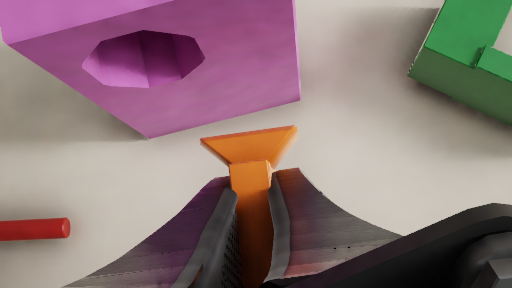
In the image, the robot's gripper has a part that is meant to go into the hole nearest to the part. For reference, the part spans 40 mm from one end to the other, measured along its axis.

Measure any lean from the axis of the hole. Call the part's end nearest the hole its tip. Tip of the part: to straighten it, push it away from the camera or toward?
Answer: Away
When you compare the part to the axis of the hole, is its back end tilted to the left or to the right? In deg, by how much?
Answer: left, 6°
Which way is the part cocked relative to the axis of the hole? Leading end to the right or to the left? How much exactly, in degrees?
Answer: right, 6°
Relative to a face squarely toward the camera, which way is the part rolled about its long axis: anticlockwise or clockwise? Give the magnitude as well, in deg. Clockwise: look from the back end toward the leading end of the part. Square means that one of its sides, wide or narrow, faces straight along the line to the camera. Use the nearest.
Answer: anticlockwise, 4°
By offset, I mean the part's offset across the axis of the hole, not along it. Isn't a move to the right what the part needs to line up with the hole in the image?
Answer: No
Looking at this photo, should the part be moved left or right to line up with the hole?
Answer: It should be moved left.
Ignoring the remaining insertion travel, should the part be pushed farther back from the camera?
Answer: Yes.
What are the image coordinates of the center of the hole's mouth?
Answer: [146, 62]
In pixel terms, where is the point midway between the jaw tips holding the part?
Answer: [263, 221]
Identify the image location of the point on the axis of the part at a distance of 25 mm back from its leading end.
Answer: [266, 260]
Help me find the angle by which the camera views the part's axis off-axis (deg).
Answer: 83°
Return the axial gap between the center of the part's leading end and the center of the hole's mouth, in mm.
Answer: 19.8 mm
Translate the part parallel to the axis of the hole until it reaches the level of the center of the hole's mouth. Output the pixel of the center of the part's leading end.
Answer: [228, 43]
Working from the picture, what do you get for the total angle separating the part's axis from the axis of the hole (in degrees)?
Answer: 8°
